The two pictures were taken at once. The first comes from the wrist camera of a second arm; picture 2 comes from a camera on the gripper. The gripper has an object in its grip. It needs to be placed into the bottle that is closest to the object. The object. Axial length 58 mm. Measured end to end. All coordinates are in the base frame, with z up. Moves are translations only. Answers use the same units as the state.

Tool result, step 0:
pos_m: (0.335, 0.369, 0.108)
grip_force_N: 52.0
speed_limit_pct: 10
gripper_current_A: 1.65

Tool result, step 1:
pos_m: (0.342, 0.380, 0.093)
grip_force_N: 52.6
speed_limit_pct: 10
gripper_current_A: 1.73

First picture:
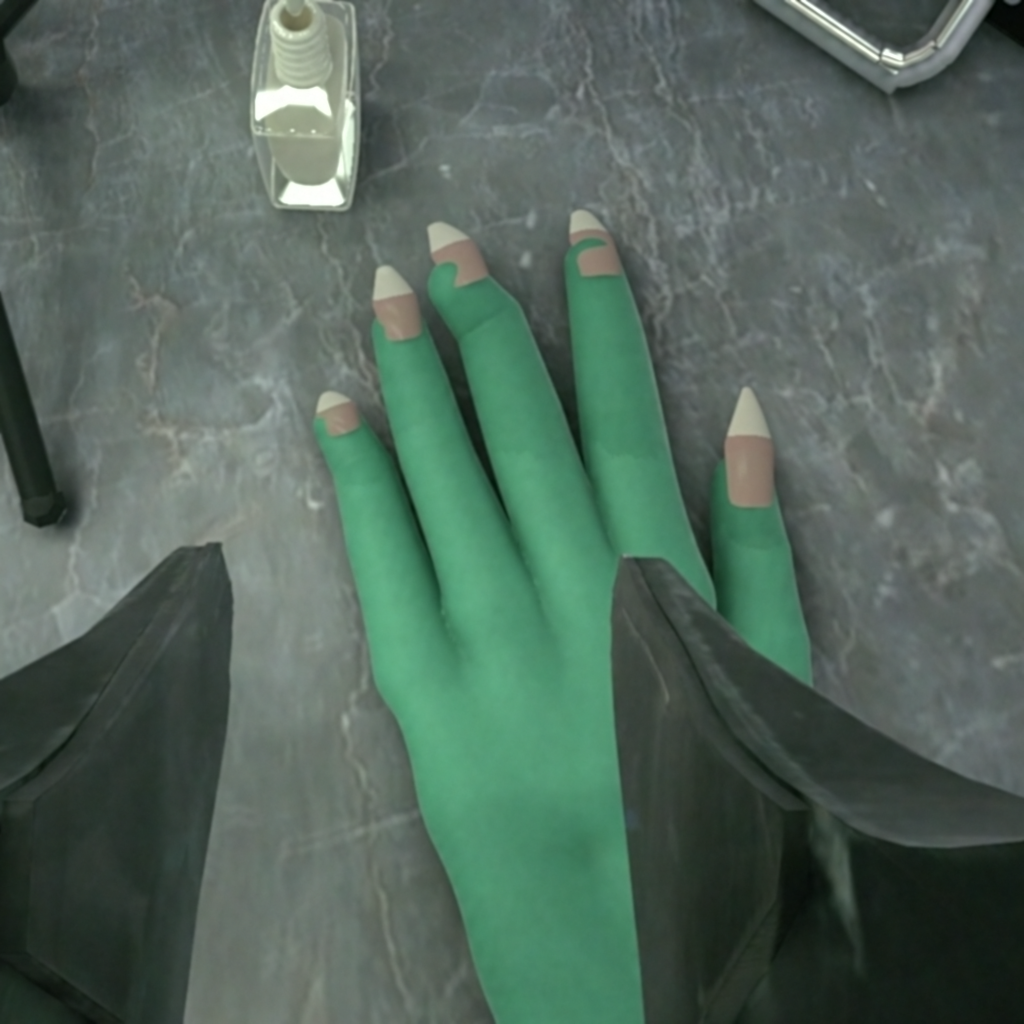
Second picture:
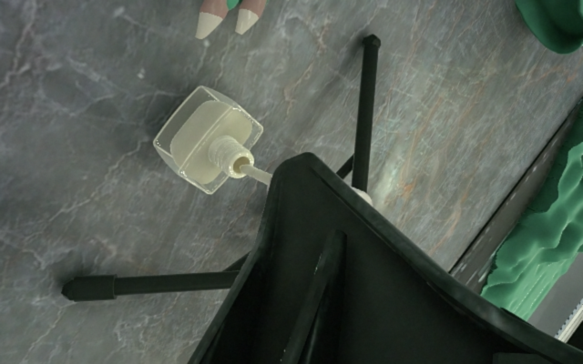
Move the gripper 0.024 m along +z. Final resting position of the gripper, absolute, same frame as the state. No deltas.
(0.342, 0.380, 0.117)
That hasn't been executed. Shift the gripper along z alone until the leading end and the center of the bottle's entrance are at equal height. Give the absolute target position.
(0.342, 0.380, 0.092)
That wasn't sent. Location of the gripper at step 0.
(0.335, 0.369, 0.108)
